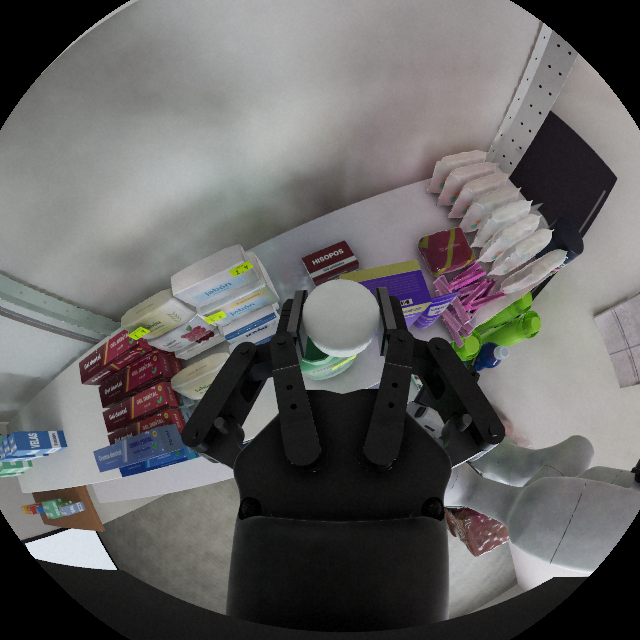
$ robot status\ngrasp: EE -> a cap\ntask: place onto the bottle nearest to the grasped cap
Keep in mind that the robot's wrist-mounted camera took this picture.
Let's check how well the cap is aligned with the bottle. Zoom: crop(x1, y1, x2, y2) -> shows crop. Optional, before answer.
crop(220, 200, 410, 390)
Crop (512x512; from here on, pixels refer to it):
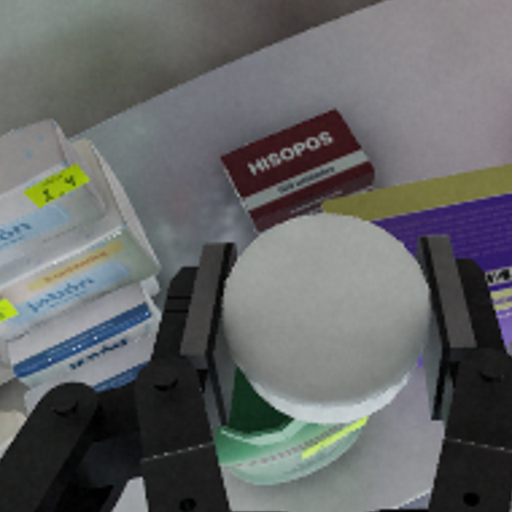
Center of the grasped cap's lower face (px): x=328, y=339
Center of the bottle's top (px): x=251, y=373
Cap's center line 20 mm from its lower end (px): x=328, y=322
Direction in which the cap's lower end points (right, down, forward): [0.09, 0.21, 0.97]
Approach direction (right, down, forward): [0.09, 0.24, 0.97]
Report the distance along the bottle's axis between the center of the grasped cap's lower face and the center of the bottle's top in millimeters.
Hard to tell when looking along the axis: roughly 23 to 44 mm. A look from the side would help.
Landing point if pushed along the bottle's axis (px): x=329, y=361
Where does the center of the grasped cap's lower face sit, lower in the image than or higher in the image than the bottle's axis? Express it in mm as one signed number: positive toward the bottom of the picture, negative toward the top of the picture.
-3
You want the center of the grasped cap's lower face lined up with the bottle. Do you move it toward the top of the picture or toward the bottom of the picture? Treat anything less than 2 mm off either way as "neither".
Down
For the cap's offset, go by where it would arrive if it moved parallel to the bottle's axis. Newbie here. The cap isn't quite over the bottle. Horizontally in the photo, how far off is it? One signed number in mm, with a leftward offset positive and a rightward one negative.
-22 mm
